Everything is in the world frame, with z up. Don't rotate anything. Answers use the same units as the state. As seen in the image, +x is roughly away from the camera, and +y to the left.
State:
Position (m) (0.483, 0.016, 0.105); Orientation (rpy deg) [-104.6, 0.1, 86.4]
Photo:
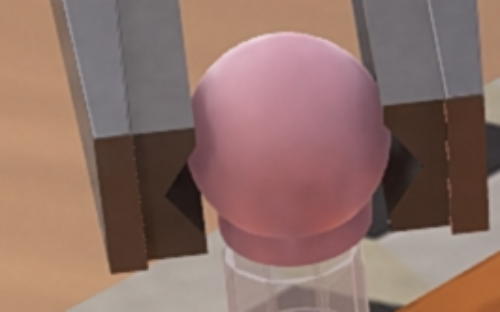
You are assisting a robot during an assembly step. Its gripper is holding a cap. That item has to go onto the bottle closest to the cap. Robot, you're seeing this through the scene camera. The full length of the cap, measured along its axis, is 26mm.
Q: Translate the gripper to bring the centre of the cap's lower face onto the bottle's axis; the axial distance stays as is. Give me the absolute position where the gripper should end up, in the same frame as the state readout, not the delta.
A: (0.483, 0.017, 0.105)
